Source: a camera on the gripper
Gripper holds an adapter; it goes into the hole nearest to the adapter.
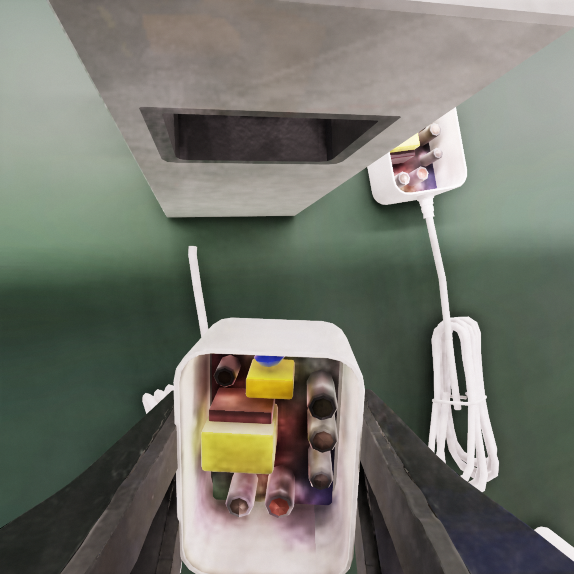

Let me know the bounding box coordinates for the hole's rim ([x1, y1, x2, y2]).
[162, 113, 379, 161]

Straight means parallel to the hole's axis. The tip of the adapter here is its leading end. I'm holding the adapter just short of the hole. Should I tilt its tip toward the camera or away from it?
Away from the camera.

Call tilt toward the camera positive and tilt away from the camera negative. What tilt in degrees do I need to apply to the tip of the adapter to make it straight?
-10°

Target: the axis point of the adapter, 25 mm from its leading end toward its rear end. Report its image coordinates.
[271, 441]

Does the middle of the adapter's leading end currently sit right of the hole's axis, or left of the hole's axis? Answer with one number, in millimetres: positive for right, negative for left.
0

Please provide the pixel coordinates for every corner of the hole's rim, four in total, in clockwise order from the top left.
[162, 113], [379, 120], [332, 161], [173, 159]

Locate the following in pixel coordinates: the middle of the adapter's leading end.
[273, 329]

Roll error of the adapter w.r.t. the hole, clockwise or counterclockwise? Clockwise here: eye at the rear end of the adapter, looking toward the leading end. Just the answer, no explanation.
Counterclockwise

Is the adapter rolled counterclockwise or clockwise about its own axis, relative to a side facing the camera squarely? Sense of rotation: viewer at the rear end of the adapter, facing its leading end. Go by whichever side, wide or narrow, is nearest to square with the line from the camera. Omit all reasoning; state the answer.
Counterclockwise

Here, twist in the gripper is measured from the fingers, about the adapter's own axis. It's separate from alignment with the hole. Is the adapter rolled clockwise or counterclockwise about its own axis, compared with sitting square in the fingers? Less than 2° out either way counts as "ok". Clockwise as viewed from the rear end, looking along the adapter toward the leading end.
Counterclockwise

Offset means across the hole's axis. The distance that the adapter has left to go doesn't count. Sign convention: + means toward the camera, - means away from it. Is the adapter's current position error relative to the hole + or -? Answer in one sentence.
The error is -.

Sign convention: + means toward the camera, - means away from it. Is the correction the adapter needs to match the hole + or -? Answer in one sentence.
The correction is +.

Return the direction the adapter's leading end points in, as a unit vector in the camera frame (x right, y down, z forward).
[0.03, -0.98, -0.20]

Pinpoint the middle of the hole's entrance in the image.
[264, 142]

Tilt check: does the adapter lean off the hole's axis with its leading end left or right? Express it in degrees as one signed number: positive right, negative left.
4

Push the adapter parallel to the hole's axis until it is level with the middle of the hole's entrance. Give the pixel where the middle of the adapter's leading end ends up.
[266, 145]
